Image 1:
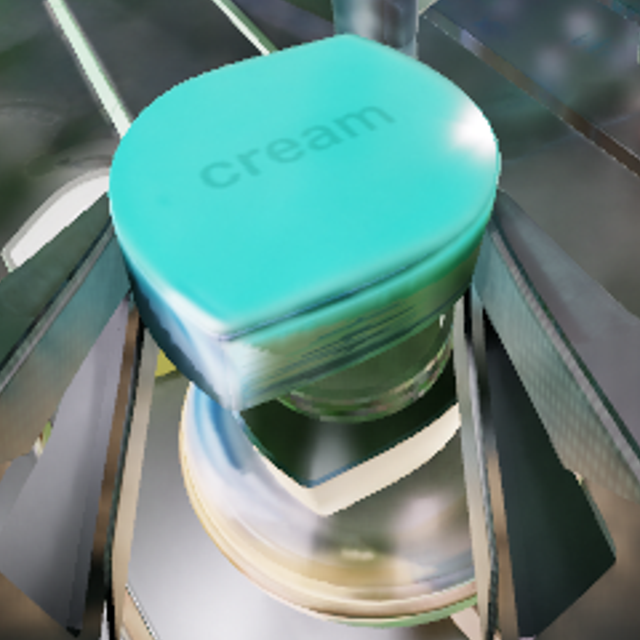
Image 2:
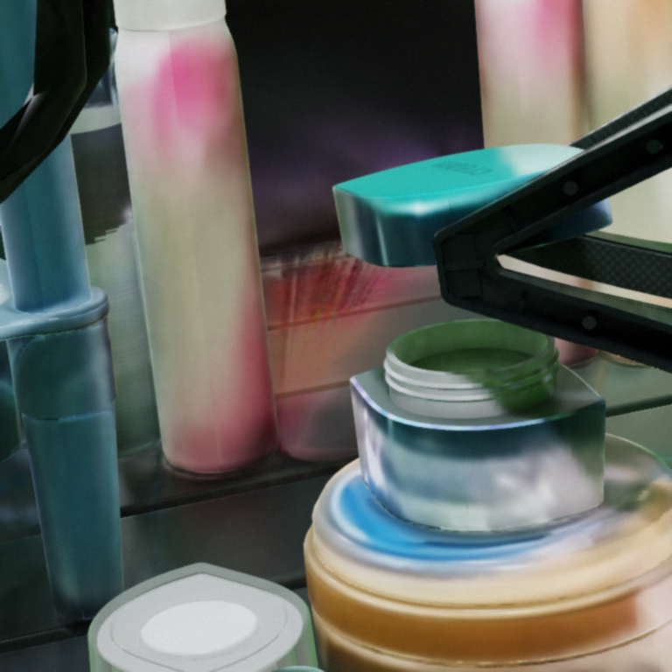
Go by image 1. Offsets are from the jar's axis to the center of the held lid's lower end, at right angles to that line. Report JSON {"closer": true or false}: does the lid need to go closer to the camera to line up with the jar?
{"closer": false}
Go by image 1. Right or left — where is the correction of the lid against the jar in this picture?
Right
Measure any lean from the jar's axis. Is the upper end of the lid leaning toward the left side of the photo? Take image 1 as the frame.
No
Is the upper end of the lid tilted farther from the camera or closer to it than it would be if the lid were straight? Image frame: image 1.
farther
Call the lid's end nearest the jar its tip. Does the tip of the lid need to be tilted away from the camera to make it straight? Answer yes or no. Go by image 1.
yes
